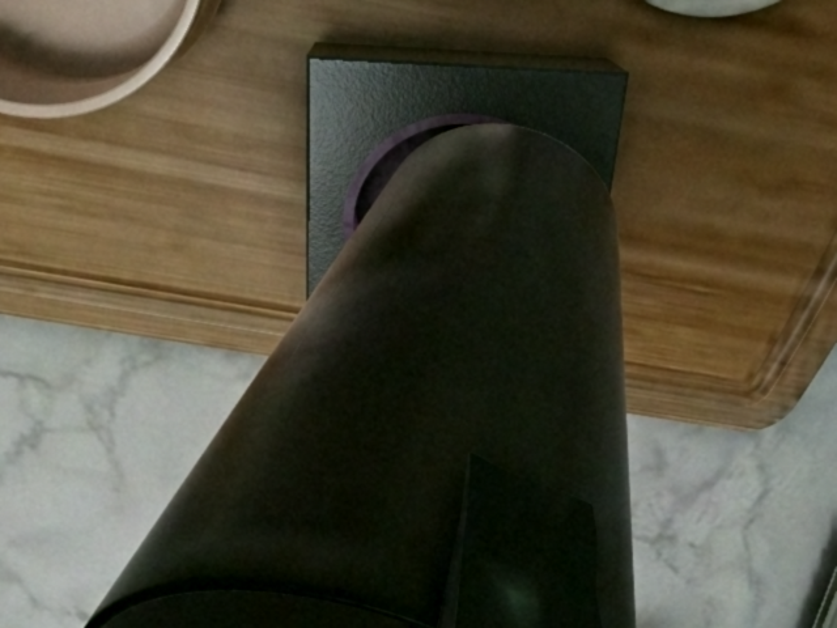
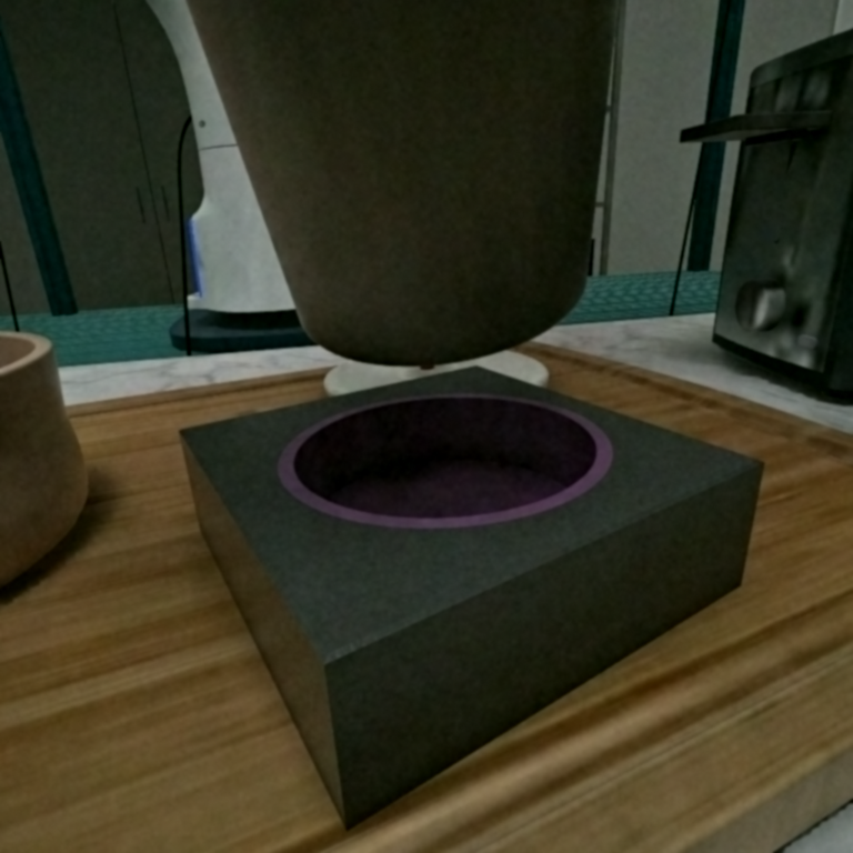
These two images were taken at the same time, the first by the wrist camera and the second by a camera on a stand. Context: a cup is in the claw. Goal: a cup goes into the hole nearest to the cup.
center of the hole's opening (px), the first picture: [460, 226]
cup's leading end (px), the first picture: [498, 225]
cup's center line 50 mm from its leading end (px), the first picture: [471, 318]
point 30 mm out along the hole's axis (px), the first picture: [466, 256]
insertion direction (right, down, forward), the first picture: [-0.02, -0.41, 0.91]
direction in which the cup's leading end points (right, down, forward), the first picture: [0.22, -0.58, 0.79]
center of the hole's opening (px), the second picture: [445, 443]
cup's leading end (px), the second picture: [442, 294]
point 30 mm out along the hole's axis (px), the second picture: [441, 325]
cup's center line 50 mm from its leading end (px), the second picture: [415, 65]
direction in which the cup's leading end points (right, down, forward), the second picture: [0.12, 0.77, 0.62]
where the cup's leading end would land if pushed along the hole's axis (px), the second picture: [446, 422]
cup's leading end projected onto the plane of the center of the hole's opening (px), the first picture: [487, 193]
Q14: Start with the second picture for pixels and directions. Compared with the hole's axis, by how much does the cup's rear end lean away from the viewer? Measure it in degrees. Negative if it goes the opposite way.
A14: -18
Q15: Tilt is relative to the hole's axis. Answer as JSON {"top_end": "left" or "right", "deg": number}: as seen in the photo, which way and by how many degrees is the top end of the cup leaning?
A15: {"top_end": "left", "deg": 5}
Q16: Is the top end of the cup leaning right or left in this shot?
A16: Left.
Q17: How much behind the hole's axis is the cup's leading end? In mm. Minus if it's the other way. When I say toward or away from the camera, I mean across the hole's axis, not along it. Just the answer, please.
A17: 15.1
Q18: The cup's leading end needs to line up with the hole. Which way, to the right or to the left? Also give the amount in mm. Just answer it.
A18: left, 0.4 mm
